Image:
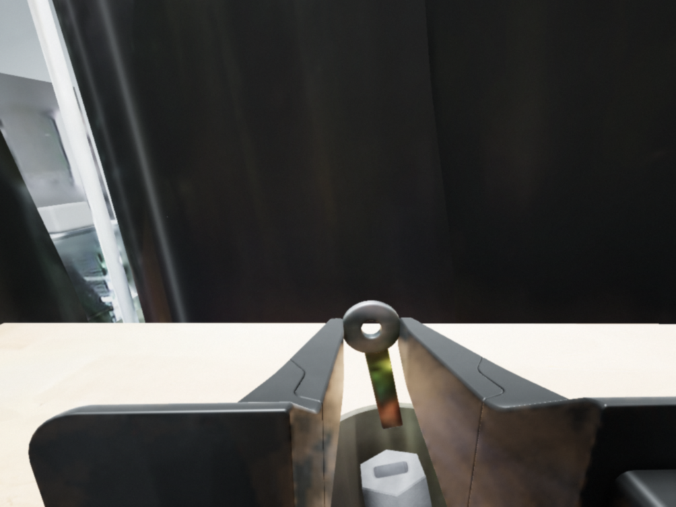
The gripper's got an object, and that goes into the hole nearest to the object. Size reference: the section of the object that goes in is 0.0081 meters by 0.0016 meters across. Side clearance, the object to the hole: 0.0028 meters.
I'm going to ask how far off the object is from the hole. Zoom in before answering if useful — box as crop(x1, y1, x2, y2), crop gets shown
crop(320, 297, 530, 507)
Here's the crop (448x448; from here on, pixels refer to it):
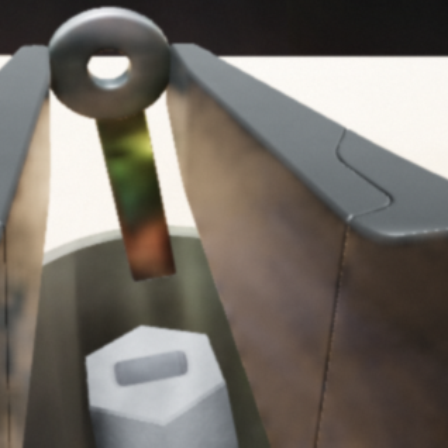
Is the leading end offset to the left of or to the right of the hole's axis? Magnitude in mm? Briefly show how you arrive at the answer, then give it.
Leading end at (154, 277), hole at (151, 368)
Gap along the axis ≈ 18.5 mm
Pushed straight in, it lands at (175, 381)
Its miss has a component of 21.1 px to the right
Scale that way ≈ 5.53 px/mm
Offset = 21.1 / 5.53 = 3.8 mm
So: right, 3.8 mm
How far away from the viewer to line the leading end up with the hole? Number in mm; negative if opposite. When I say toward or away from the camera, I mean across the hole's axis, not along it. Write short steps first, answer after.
Leading end at (154, 277), hole at (151, 368)
Gap along the axis ≈ 18.5 mm
Pushed straight in, it lands at (175, 381)
Its miss has a component of 16.8 px toward the viewer
Scale that way ≈ 3.65 px/mm
Offset = 16.8 / 3.65 = 4.6 mm
So: 4.6
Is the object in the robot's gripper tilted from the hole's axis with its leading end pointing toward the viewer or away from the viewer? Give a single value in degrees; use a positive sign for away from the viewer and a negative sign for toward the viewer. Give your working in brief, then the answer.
If it were straight, the object would be seen about 63° from end-on
It's seen about 40° from end-on
Its back end leans 63 - 40 = 23° toward the viewer, so its leading end points away from the viewer
So: 23
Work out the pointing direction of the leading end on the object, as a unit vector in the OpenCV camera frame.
[0.22, 0.91, 0.36]
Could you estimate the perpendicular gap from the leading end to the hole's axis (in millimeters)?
6.0 mm
